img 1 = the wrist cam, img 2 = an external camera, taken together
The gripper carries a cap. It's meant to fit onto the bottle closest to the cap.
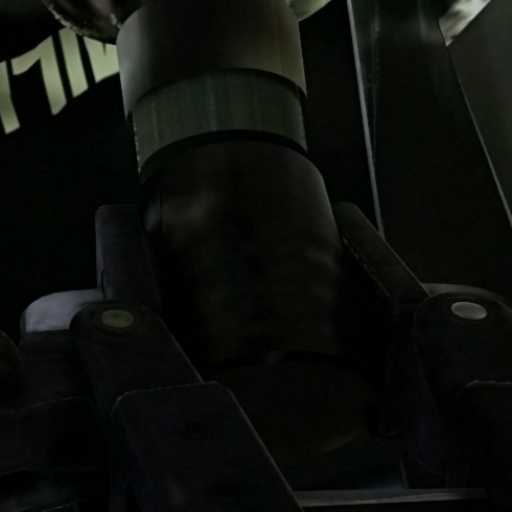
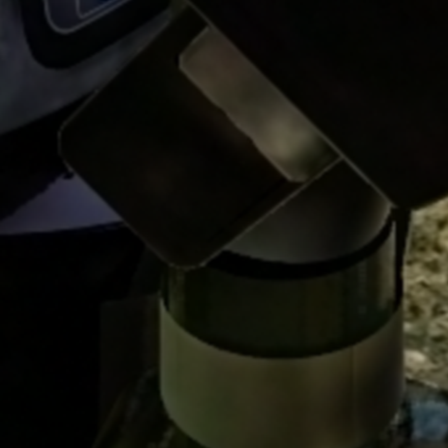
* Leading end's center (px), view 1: (229, 205)
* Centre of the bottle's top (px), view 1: (223, 170)
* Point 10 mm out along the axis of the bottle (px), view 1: (230, 226)
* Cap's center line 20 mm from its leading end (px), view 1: (248, 309)
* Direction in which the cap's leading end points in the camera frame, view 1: [-0.01, -0.71, 0.71]
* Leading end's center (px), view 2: (264, 176)
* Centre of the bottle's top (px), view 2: (280, 213)
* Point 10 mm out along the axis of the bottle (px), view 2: (279, 142)
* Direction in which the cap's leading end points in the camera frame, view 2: [-0.19, 0.78, 0.60]
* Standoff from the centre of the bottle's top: 5 mm
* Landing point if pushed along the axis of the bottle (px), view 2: (264, 213)
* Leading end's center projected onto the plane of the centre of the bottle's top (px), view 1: (225, 175)
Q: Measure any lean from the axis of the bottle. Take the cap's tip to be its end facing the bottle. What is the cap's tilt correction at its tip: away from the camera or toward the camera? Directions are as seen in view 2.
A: The tip needs 5° toward the camera.
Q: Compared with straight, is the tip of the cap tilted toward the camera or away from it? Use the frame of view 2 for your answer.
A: The tip is tilted 5° away from the camera.
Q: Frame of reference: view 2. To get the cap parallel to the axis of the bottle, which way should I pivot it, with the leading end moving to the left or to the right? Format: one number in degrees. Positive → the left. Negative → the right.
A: -13
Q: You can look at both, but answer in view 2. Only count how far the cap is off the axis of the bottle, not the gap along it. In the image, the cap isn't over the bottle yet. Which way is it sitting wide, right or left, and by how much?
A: Left, 2 mm
